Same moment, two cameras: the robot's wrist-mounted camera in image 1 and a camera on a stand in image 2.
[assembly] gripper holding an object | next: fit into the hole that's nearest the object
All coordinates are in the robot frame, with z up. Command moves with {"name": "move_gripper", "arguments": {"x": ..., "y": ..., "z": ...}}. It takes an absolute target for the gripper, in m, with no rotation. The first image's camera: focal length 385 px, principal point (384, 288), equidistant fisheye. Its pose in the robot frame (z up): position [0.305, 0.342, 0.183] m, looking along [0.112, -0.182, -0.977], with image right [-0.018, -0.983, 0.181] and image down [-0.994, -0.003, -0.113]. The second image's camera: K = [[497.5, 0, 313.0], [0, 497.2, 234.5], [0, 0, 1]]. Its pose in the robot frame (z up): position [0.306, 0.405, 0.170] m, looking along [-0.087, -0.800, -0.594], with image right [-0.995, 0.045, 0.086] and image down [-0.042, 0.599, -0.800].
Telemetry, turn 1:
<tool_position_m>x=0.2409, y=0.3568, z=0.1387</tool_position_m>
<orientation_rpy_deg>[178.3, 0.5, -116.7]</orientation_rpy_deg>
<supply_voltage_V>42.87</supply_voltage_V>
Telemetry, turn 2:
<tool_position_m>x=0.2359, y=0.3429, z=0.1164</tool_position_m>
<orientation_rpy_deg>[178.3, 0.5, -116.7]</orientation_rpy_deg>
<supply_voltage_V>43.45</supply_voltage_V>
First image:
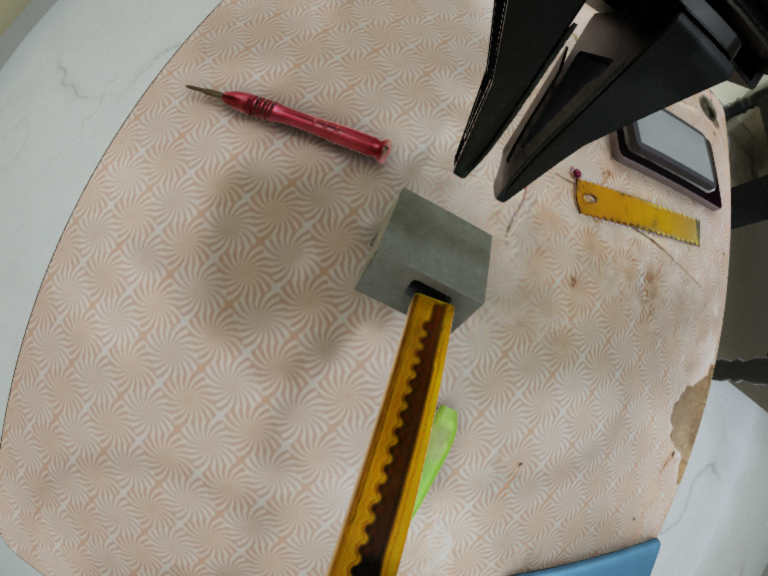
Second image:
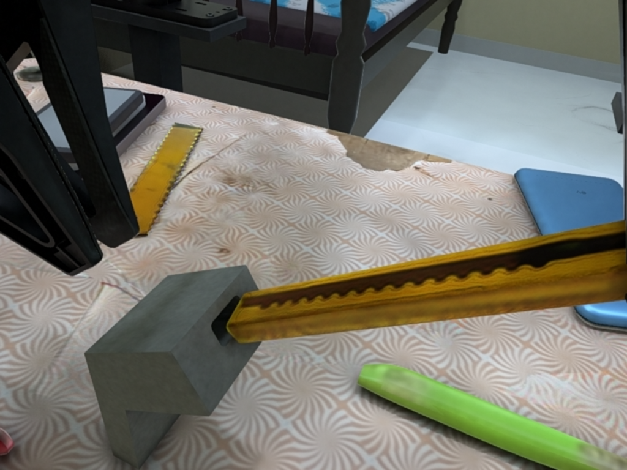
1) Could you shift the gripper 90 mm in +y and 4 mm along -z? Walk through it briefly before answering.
Now at x=0.2359, y=0.3429, z=0.1164
Move by x=0.0000, y=0.0900, z=-0.0040
x: 0.2359 + 0.0000 = 0.2359
y: 0.3429 + 0.0900 = 0.4329
z: 0.1164 - 0.0040 = 0.1124
Answer: {"name": "move_gripper", "arguments": {"x": 0.2359, "y": 0.4329, "z": 0.1124}}
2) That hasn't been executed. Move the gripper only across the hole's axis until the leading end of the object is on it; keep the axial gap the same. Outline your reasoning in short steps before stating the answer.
Now at x=0.2359, y=0.3429, z=0.1164
Move by x=0.0017, y=0.0021, z=0.0011
x: 0.2359 + 0.0017 = 0.2376
y: 0.3429 + 0.0021 = 0.3450
z: 0.1164 + 0.0011 = 0.1175
Answer: {"name": "move_gripper", "arguments": {"x": 0.2376, "y": 0.3450, "z": 0.1175}}
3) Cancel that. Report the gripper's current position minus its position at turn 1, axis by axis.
x=-0.0050, y=-0.0139, z=-0.0223
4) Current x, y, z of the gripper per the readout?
x=0.2359, y=0.3429, z=0.1164
